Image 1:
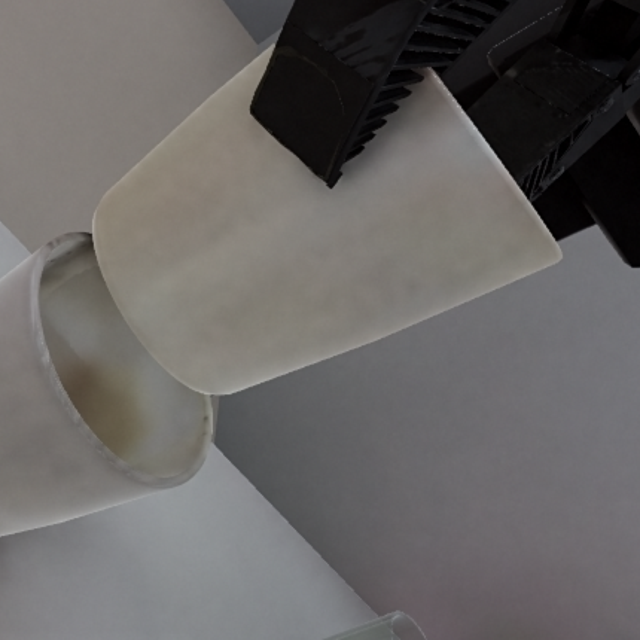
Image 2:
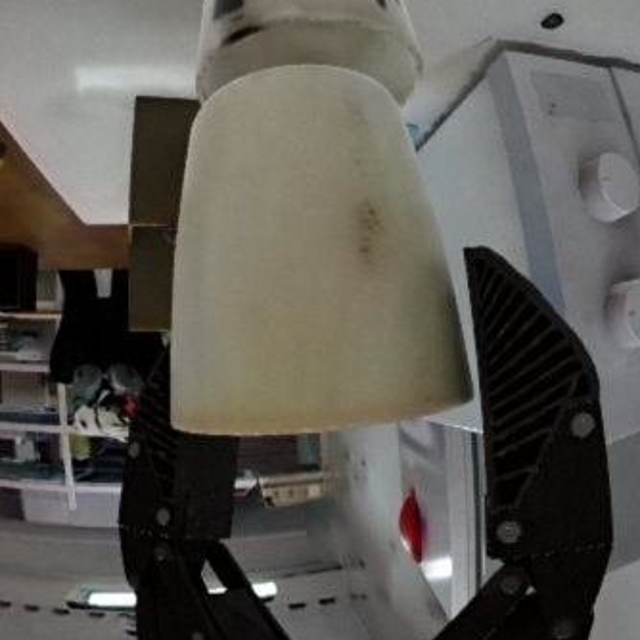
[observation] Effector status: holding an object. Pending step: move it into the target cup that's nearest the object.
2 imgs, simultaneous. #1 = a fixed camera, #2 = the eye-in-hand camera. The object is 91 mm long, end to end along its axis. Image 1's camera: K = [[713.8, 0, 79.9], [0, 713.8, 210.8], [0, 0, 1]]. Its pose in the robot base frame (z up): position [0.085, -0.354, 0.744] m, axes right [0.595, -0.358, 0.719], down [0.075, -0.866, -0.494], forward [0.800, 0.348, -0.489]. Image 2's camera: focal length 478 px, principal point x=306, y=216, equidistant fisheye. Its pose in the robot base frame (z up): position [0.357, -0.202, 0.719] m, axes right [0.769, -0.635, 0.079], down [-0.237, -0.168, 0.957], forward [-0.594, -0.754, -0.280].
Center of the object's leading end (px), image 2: x=296, y=123

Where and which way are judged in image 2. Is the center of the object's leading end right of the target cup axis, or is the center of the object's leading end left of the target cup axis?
Left

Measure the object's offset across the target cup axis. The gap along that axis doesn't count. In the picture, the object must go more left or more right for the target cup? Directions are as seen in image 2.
More right
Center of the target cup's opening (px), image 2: x=310, y=90
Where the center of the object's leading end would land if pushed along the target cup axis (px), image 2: x=293, y=79
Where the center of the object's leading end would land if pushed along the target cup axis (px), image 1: x=119, y=317

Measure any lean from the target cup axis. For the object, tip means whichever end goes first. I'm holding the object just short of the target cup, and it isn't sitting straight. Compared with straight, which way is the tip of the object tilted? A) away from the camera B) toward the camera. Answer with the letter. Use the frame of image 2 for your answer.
A

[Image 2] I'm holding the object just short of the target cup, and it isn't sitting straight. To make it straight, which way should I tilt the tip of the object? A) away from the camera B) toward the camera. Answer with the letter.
B
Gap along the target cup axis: 17.2 mm
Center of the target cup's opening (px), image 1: x=131, y=348
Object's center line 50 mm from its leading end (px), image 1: x=309, y=202

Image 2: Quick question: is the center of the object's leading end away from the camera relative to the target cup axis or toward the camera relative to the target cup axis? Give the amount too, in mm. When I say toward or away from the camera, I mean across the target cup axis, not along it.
Toward, 8.1 mm

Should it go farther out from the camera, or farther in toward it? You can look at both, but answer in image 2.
Farther out from the camera, 8.1 mm.
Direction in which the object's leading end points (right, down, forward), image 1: [-0.73, 0.53, 0.43]
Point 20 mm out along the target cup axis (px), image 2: x=315, y=140
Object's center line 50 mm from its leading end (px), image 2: x=310, y=273
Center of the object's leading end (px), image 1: x=162, y=293
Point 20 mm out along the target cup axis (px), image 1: x=183, y=320

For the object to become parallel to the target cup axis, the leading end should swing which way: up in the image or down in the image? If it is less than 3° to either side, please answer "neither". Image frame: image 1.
neither

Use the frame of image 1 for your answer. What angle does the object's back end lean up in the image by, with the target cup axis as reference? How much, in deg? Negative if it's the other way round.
2
